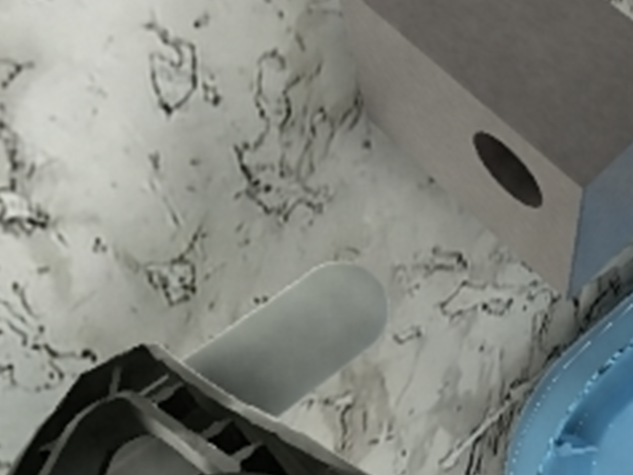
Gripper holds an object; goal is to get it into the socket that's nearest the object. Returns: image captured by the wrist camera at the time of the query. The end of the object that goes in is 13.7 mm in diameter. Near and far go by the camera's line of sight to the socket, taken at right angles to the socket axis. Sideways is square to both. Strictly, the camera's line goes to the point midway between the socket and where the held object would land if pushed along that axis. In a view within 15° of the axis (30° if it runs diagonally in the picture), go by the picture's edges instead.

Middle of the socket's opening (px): (507, 170)
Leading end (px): (379, 280)
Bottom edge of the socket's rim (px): (540, 206)
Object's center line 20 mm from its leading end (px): (263, 365)
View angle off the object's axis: 80.9 degrees
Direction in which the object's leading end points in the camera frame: [0.79, -0.53, 0.31]
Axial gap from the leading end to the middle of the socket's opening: 26.7 mm
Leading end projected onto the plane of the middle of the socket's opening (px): (514, 162)
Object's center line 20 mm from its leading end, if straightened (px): (269, 372)
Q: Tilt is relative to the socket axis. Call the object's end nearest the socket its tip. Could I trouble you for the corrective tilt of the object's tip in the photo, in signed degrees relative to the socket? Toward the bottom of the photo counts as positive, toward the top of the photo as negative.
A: -3.7°
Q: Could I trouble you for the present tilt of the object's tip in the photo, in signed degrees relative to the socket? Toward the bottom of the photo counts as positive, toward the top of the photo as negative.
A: +3.7°
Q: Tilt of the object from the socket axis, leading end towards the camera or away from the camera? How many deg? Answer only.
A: 0.3 degrees towards
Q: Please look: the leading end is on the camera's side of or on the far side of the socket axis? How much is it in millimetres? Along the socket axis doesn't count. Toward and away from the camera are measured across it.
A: 4.5 mm to the camera's side
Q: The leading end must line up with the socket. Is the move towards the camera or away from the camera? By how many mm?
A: 4.5 mm away
